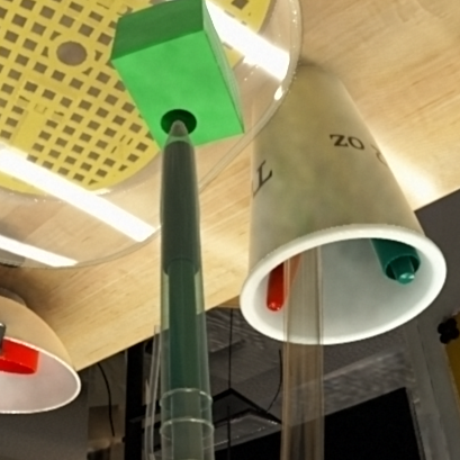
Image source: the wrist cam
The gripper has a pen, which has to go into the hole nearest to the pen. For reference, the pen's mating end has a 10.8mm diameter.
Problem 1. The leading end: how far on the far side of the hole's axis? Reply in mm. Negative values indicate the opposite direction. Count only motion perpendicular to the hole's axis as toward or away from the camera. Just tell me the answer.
-8

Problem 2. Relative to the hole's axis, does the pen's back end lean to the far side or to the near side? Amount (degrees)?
7.3° to the near side

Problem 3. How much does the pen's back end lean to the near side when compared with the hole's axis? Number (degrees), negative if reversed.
7.3

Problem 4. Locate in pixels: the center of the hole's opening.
(178, 123)

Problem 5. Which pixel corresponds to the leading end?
(178, 122)

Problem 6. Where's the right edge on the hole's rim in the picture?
(197, 123)

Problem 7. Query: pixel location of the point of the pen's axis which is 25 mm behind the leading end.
(178, 165)

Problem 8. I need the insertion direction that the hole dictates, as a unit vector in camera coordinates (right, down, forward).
[-0.05, -0.83, 0.55]

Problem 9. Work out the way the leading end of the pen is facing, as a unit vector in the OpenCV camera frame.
[-0.07, -0.76, 0.65]

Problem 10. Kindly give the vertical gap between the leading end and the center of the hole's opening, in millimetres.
10

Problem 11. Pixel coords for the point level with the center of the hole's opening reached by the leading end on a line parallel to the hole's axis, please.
(178, 105)

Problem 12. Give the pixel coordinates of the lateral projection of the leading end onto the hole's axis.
(178, 140)
